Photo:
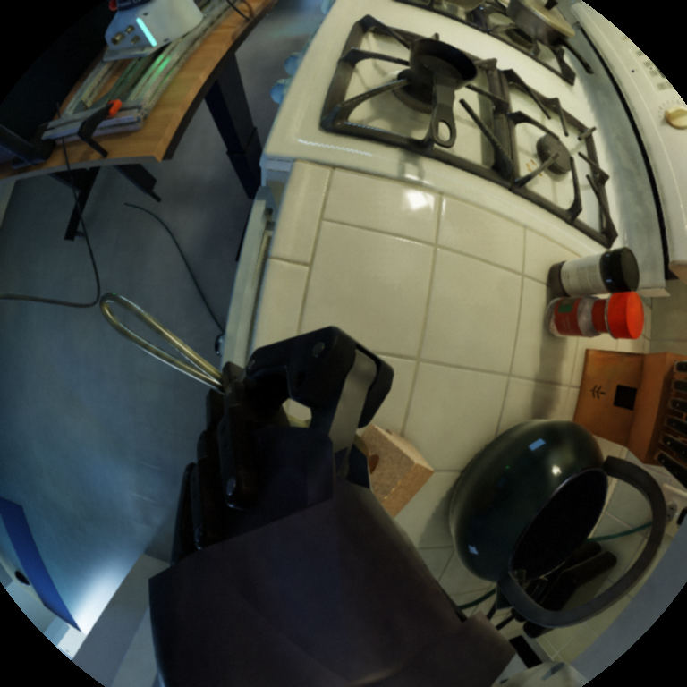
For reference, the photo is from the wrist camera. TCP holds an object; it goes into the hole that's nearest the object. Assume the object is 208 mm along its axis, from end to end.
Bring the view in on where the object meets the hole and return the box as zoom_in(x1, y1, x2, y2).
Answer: zoom_in(280, 390, 420, 530)
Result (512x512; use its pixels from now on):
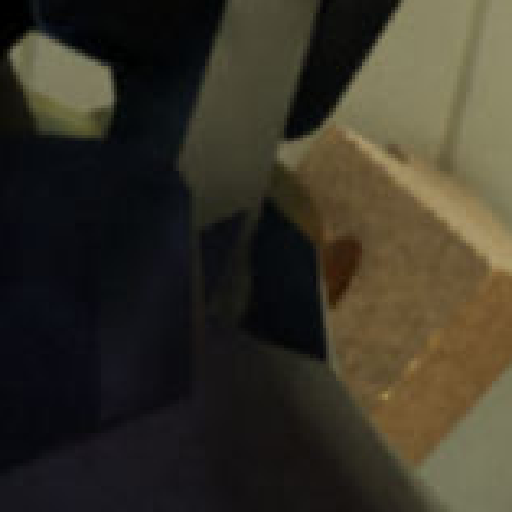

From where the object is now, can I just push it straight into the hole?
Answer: Not yet. Swing the object's tail end 3 deg toward the bottom of the picture and 20 deg toward the viewer, pivoting on its leading end. Move the object 7.8 mm toward the bottom of the picture and 3.5 mm away from the viewer. Then slide it straight in.
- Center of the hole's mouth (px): (302, 298)
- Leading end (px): (315, 262)
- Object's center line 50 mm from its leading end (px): (105, 158)
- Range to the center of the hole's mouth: 22.0 cm
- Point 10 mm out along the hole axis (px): (274, 288)
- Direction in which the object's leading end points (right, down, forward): [0.78, 0.54, 0.32]
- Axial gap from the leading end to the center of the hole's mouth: 5.5 mm
